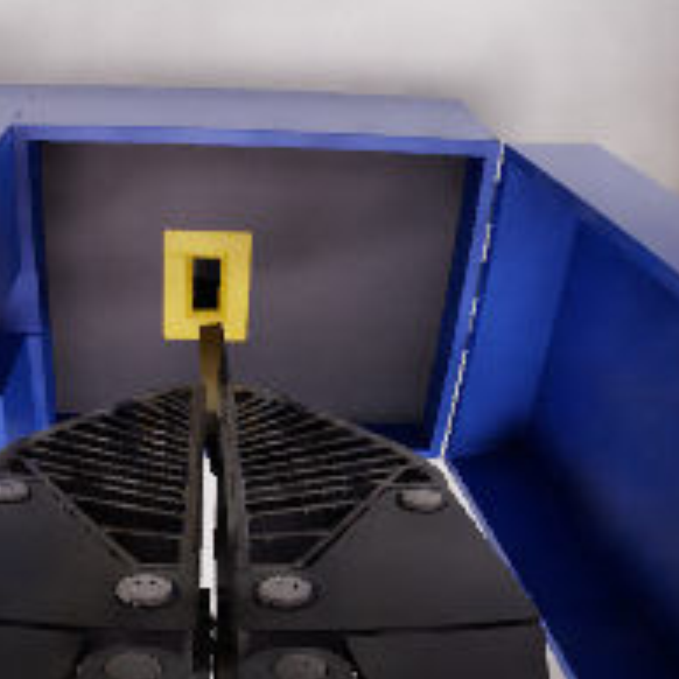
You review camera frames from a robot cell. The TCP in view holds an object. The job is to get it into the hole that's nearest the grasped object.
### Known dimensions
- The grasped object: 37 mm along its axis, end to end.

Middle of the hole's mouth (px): (206, 287)
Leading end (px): (214, 351)
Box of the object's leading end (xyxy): [198, 321, 229, 380]
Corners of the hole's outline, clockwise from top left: (188, 255), (226, 257), (223, 318), (187, 317)
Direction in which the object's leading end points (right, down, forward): [0.03, -0.27, 0.96]
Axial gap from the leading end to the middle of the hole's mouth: 24.5 mm
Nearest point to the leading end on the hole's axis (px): (203, 350)
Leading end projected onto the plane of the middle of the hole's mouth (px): (215, 288)
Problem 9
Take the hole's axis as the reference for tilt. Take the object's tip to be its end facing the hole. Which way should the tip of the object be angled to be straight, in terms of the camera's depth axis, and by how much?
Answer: Toward the camera, 9°
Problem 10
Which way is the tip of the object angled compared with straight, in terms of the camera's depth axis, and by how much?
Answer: Away from the camera, 9°
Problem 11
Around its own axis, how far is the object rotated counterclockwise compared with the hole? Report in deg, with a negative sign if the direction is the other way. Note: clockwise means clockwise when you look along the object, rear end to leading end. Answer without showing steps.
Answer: 9
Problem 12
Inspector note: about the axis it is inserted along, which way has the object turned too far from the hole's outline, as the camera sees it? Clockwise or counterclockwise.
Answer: counterclockwise
